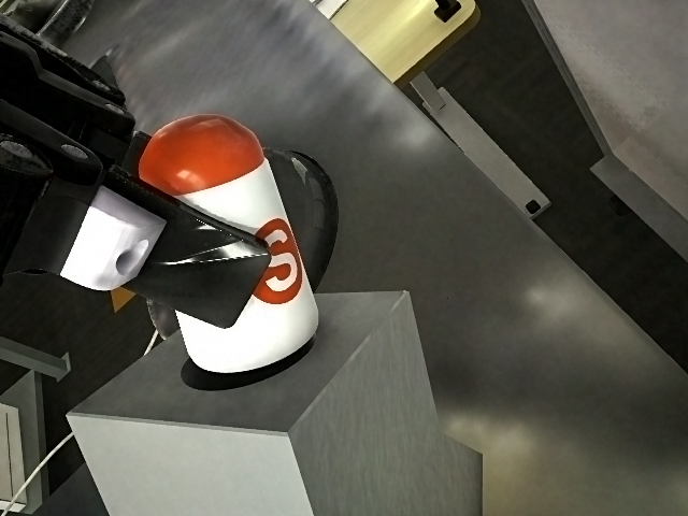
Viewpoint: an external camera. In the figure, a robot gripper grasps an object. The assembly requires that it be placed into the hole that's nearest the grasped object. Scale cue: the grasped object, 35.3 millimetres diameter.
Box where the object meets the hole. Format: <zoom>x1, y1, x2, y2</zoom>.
<zoom>70, 116, 470, 516</zoom>
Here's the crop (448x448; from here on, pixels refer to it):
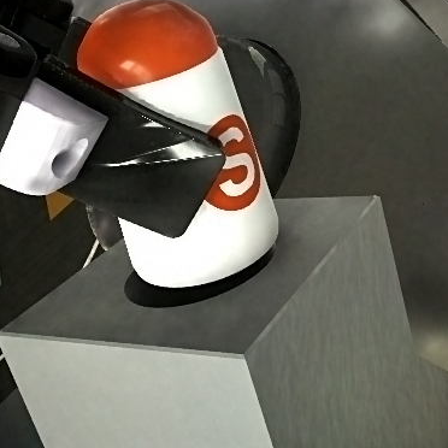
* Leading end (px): [207, 245]
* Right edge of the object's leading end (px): [277, 221]
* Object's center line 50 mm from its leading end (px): [144, 42]
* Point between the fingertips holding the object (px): [199, 160]
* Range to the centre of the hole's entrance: 17.4 cm
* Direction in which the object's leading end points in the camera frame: [0.21, 0.89, 0.40]
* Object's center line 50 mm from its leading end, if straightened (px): [142, 39]
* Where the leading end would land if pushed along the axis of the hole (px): [210, 254]
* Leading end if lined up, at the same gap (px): [197, 255]
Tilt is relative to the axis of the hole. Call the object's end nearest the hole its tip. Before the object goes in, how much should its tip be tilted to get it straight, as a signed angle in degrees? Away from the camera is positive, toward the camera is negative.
-5°
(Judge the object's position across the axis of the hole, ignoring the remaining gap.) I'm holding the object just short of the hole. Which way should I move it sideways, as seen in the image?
Left.
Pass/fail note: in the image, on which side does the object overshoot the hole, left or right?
Right
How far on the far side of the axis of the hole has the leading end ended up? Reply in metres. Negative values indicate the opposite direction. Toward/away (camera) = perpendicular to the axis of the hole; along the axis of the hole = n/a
0.0039
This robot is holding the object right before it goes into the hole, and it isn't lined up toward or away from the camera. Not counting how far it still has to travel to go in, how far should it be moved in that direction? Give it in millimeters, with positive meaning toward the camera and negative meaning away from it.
+3.9 mm
